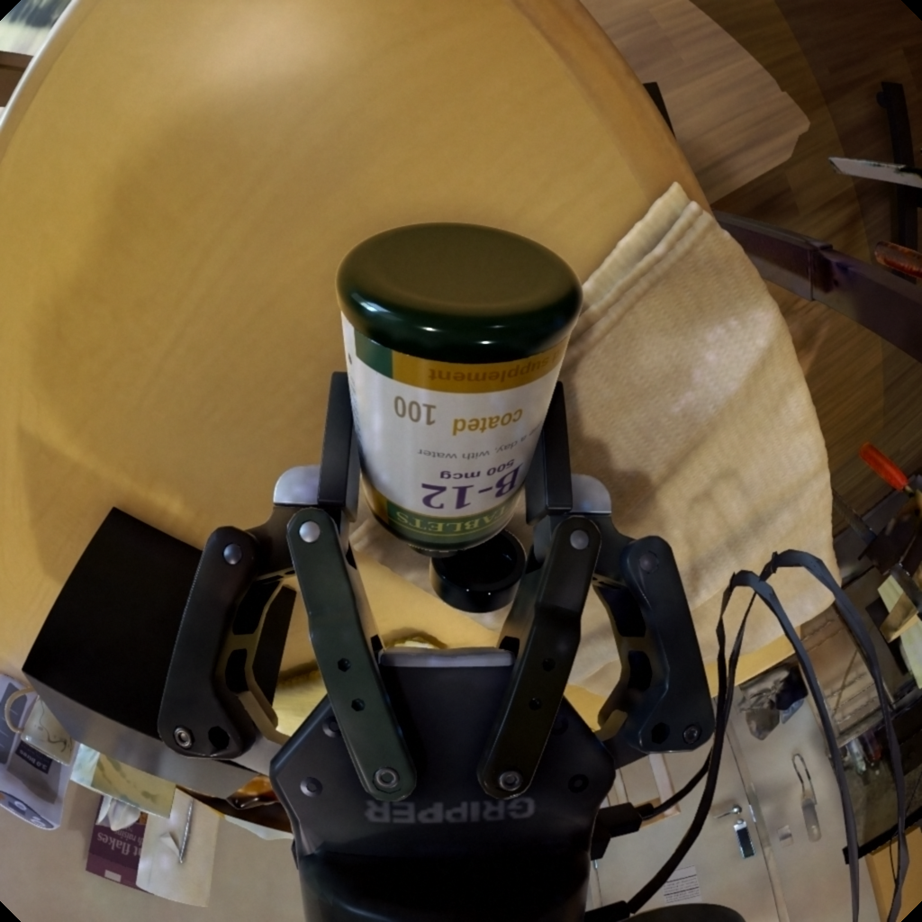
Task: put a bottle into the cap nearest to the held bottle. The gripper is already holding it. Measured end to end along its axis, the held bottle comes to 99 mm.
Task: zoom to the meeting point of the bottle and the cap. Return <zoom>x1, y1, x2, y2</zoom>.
<zoom>180, 150, 750, 720</zoom>
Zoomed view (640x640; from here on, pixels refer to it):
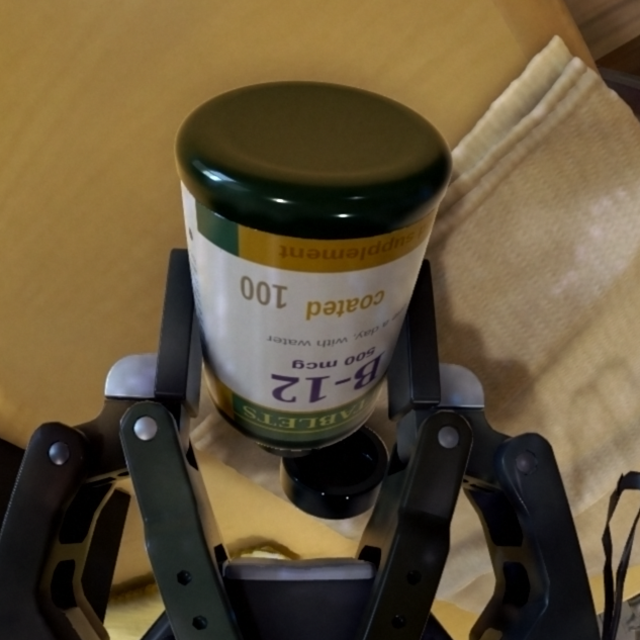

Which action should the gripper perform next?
Tilt the bottle's tail end 15 degrees away from the viewer, pivoting on its leading end. Shift the bottle 17 mm to the right and 5 mm away from the viewer. Then guide it straight in.
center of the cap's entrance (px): (335, 453)
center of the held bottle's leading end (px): (290, 415)
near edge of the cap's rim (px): (333, 486)
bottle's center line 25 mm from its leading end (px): (294, 369)
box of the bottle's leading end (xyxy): [243, 377, 337, 457]
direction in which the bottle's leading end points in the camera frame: [-0.08, 0.63, 0.77]
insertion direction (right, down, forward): [-0.07, 0.81, 0.59]
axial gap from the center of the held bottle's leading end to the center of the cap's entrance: 21 mm
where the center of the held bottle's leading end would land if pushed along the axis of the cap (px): (288, 457)
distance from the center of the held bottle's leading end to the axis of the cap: 17 mm
